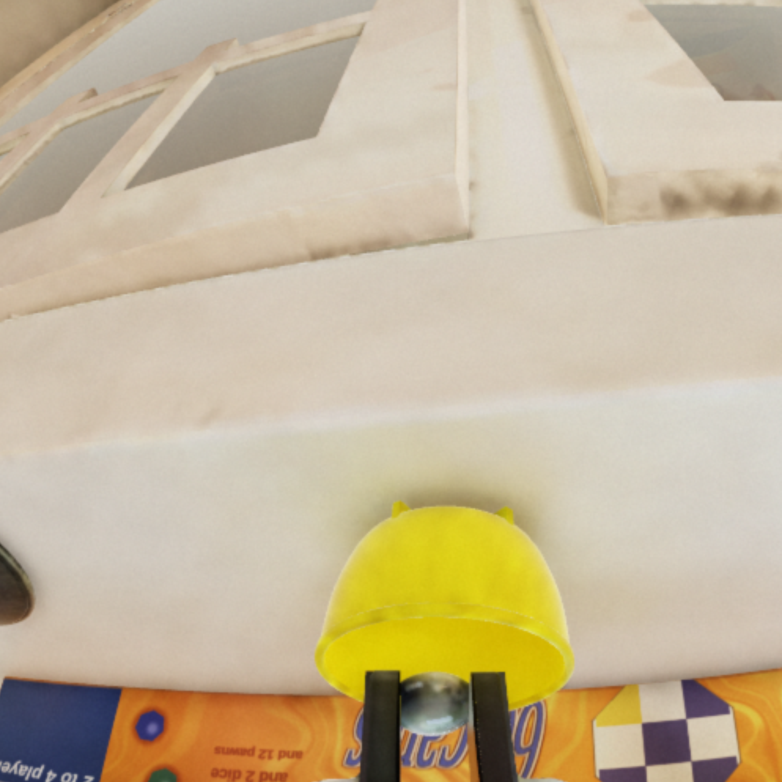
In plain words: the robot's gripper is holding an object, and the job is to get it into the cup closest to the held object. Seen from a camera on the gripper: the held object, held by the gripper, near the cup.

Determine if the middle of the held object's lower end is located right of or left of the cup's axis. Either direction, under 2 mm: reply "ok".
left
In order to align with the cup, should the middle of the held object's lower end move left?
no
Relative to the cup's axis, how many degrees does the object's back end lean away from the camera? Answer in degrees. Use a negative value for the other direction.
-18
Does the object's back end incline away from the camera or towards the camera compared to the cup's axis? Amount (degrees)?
towards, 18°
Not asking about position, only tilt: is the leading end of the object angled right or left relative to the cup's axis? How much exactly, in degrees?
left, 4°
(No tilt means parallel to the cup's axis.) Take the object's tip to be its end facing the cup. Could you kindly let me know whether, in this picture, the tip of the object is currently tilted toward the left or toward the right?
The tip is tilted toward the left.
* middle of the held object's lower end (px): (432, 692)
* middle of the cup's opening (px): (444, 673)
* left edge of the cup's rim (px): (324, 666)
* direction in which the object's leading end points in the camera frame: [-0.02, -0.48, 0.88]
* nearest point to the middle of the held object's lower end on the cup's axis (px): (443, 693)
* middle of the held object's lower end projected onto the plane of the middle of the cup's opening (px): (433, 672)
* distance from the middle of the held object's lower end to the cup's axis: 2.4 mm
